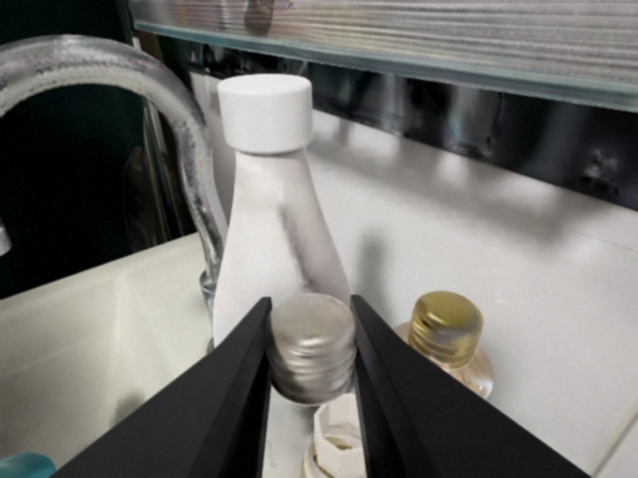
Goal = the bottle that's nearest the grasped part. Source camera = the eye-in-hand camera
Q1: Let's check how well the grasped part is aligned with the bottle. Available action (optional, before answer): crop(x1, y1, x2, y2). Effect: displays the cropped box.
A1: crop(180, 248, 410, 478)
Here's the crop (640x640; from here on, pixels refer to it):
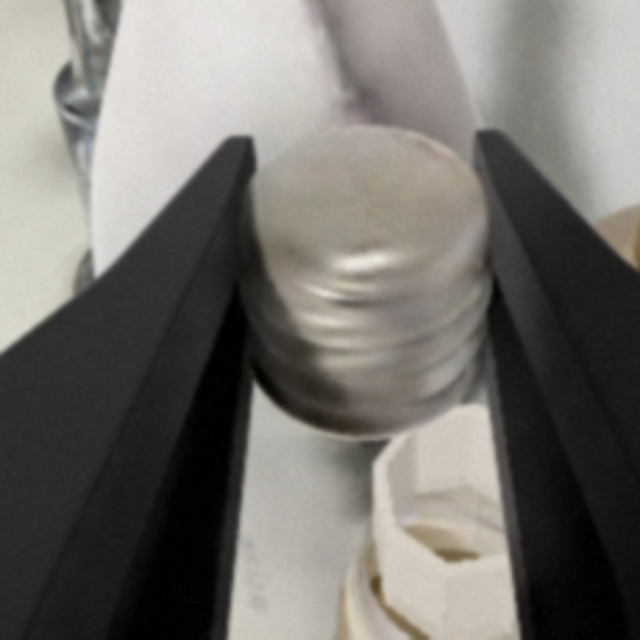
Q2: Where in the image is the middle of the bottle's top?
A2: (461, 484)
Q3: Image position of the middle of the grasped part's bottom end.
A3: (365, 329)
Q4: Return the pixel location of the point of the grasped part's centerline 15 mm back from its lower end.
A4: (366, 231)
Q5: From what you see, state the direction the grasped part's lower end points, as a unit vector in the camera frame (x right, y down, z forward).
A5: [-0.02, 0.85, 0.53]
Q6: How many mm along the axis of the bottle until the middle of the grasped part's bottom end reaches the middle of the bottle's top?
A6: 19 mm
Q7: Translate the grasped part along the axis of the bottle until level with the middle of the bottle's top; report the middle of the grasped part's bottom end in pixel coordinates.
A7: (367, 431)
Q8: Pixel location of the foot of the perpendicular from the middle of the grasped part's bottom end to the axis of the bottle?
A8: (468, 382)
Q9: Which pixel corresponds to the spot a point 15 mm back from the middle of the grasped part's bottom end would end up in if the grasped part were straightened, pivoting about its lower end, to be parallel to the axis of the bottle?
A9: (363, 233)
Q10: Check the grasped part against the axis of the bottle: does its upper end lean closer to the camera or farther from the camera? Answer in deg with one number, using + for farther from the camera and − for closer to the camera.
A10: 1
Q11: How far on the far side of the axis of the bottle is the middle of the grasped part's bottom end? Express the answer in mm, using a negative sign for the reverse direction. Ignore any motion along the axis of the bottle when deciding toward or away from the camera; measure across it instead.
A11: 6
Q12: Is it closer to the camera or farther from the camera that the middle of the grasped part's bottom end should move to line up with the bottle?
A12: closer
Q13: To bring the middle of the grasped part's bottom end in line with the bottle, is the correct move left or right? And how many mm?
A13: right, 11 mm
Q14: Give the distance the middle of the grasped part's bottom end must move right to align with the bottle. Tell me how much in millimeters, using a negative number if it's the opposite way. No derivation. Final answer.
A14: 11
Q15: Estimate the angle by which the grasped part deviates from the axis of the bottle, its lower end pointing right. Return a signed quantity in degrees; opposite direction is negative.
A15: -1
